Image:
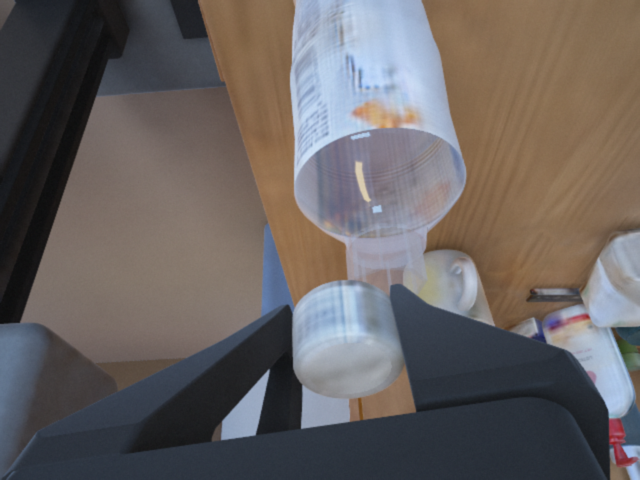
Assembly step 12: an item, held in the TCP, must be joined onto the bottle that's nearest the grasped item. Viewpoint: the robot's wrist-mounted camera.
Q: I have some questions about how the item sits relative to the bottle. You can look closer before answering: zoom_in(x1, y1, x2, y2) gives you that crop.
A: zoom_in(180, 170, 490, 480)
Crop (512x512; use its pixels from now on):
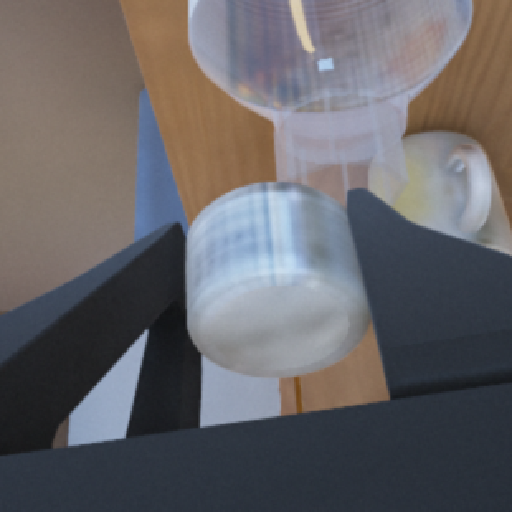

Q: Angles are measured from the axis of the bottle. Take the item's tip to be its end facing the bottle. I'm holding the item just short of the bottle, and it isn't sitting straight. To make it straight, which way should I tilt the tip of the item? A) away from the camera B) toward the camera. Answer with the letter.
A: B

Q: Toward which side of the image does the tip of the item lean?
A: Left

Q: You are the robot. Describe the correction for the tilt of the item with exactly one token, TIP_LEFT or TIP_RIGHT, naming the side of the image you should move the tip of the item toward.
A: TIP_RIGHT

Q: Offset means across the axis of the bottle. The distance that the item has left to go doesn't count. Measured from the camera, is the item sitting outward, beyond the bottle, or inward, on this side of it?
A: Inward

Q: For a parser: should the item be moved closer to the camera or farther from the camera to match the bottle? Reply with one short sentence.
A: It should be moved farther from the camera.

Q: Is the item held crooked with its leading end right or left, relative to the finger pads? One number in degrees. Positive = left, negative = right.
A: +2
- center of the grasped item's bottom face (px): [271, 236]
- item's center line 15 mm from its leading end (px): [277, 307]
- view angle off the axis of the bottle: 62 degrees
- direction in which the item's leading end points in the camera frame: [-0.03, -0.63, 0.77]
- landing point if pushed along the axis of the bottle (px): [267, 182]
